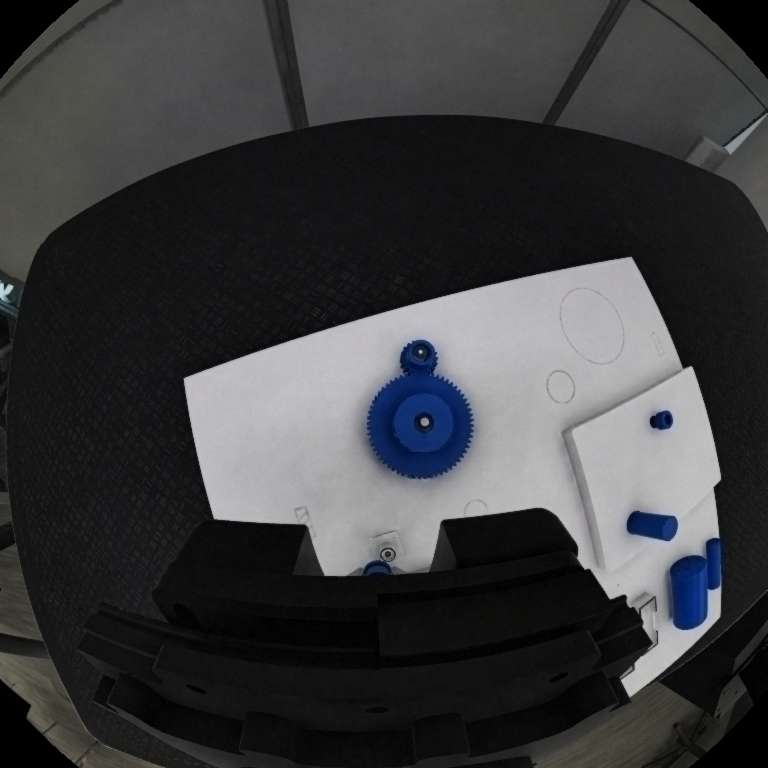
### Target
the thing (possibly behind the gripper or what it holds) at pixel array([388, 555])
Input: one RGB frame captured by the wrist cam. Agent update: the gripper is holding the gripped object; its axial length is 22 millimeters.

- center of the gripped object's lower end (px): (377, 573)
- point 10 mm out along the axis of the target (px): (388, 560)
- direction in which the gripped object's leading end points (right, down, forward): [-0.04, 0.17, 0.98]
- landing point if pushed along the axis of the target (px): (377, 562)
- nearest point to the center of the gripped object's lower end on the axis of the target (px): (389, 565)

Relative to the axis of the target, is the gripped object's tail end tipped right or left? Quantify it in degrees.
Can't tell exactly from this view: probably between 8° left and 24° right. I'd look again from closer, or from another side.

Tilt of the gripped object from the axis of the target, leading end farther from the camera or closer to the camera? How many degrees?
Unclear from this view: somewhere between 8° closer and 25° farther. I'd look again from closer, or from another side.

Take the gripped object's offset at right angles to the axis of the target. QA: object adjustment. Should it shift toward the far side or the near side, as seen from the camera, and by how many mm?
Near side, 3.9 mm

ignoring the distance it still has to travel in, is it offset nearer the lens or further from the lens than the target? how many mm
further from the lens, 3.9 mm
